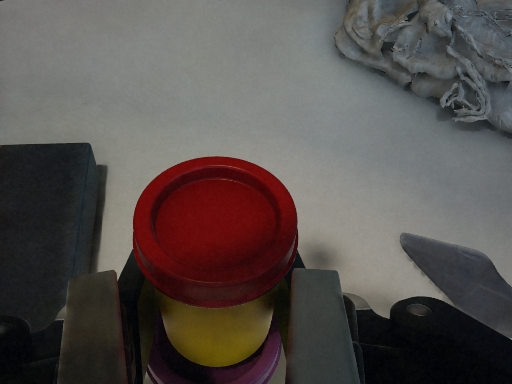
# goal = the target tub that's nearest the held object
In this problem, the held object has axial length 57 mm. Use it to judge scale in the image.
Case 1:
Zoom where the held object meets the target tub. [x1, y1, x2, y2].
[80, 114, 350, 384]
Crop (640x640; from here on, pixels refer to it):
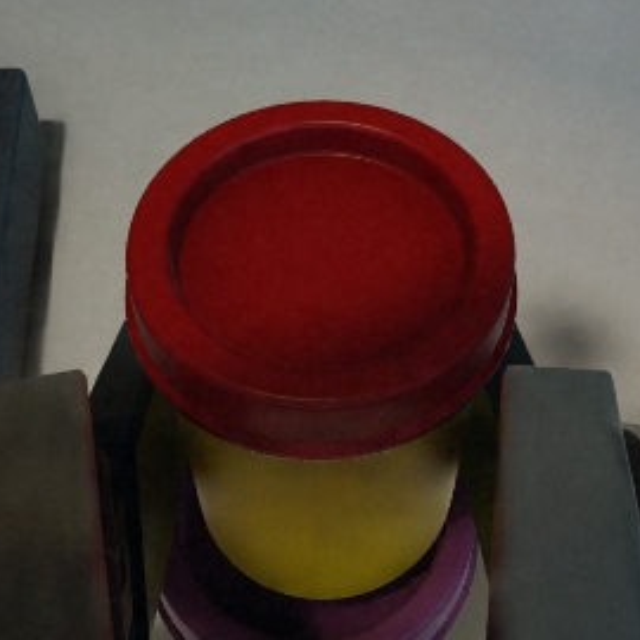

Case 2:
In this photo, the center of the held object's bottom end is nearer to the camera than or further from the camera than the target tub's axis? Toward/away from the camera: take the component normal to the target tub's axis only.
Further

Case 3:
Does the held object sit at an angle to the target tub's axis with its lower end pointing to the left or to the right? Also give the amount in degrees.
0 degrees

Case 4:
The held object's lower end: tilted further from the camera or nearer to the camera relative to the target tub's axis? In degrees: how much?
Further, 1 degree

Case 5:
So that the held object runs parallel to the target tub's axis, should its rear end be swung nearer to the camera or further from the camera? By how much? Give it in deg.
Further, 1 degree
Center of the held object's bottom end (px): (327, 479)
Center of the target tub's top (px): (312, 505)
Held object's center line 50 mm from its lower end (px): (323, 273)
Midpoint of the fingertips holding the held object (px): (326, 383)
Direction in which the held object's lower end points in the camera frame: [-0.05, 0.65, 0.76]
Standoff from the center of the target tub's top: 1 mm
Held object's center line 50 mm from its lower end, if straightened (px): (322, 266)
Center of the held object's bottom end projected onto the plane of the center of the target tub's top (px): (327, 484)
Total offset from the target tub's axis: 4 mm
